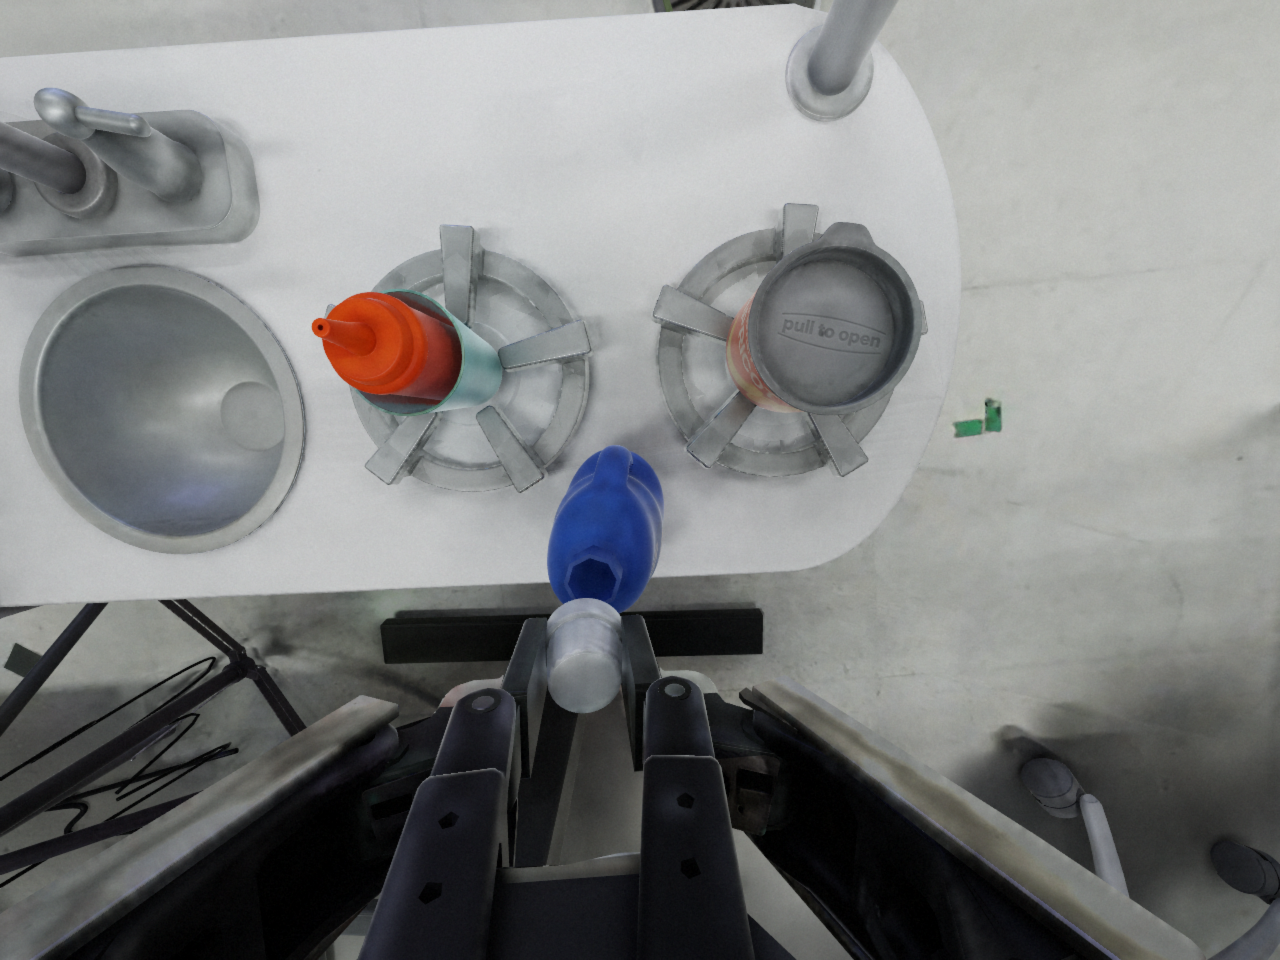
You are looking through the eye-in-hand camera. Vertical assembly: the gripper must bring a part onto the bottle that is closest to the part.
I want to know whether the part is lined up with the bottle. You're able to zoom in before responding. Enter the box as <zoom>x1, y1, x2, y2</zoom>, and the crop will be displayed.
<zoom>520, 520, 720, 720</zoom>
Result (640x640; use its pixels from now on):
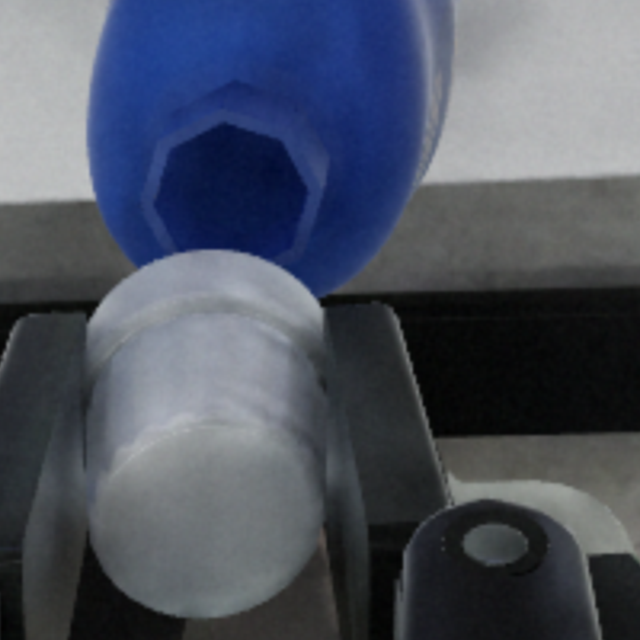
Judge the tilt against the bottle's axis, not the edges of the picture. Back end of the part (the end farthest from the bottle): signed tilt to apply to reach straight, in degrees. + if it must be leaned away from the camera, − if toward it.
-2°
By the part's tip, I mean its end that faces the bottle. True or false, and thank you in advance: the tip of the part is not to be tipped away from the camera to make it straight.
False
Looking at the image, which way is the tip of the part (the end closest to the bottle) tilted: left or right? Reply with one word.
left
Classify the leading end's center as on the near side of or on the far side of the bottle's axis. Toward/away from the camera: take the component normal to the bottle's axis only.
Far side
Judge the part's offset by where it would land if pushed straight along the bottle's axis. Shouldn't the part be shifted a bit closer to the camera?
Yes
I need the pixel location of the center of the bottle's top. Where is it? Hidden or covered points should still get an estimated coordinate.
[231, 199]
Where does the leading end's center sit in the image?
[207, 364]
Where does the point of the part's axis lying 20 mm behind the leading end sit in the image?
[206, 494]
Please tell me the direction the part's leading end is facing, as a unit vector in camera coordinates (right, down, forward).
[-0.11, -0.21, 0.97]
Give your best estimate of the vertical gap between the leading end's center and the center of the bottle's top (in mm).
15.8 mm
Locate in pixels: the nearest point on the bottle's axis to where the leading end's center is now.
[212, 258]
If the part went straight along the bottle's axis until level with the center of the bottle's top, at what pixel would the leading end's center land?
[227, 295]
